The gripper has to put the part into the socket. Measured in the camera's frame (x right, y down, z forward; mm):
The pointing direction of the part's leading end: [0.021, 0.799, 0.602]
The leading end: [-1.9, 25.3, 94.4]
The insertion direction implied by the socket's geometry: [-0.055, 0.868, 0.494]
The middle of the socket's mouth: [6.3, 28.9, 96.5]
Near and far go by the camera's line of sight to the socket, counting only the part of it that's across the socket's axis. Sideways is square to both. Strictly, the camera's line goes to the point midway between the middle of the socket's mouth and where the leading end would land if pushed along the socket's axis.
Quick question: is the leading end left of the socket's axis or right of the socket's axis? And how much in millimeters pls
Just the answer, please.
8 mm left
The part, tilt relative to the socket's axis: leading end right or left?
right
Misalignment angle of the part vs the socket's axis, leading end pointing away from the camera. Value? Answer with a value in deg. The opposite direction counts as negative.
+8
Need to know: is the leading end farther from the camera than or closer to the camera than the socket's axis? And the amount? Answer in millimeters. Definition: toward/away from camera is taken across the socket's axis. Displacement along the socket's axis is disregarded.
1 mm closer
